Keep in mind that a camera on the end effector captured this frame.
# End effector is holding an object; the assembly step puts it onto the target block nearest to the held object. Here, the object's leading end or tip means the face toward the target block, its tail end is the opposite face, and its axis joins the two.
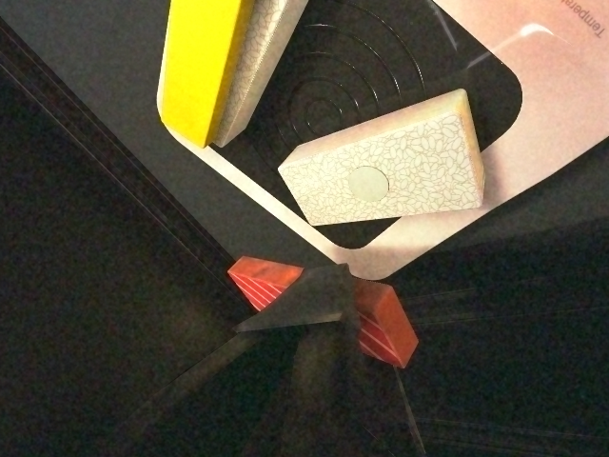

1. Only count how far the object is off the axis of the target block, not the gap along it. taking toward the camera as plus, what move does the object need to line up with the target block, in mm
+25.3 mm
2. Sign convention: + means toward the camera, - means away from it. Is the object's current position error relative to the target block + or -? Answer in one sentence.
The error is -.
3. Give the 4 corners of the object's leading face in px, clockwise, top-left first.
(242, 254), (393, 284), (420, 341), (271, 293)
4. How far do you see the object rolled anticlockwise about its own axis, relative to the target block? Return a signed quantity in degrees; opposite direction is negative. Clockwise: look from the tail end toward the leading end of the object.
0
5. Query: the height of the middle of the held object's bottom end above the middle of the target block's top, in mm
36.4 mm
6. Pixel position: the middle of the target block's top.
(368, 186)
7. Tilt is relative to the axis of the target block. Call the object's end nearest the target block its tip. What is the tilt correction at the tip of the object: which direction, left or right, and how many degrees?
Left, 11°
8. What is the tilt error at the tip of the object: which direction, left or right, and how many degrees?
Right, 11°
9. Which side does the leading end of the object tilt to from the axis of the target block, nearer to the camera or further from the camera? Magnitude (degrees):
Nearer, 10°
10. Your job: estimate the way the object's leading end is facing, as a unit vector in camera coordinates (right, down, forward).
[0.59, -0.63, 0.49]
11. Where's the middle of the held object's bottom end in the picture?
(315, 290)
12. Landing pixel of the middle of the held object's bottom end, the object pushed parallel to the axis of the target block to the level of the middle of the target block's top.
(347, 228)
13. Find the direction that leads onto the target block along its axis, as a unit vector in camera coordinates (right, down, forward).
[0.40, -0.63, 0.67]
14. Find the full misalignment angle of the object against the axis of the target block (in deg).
15°
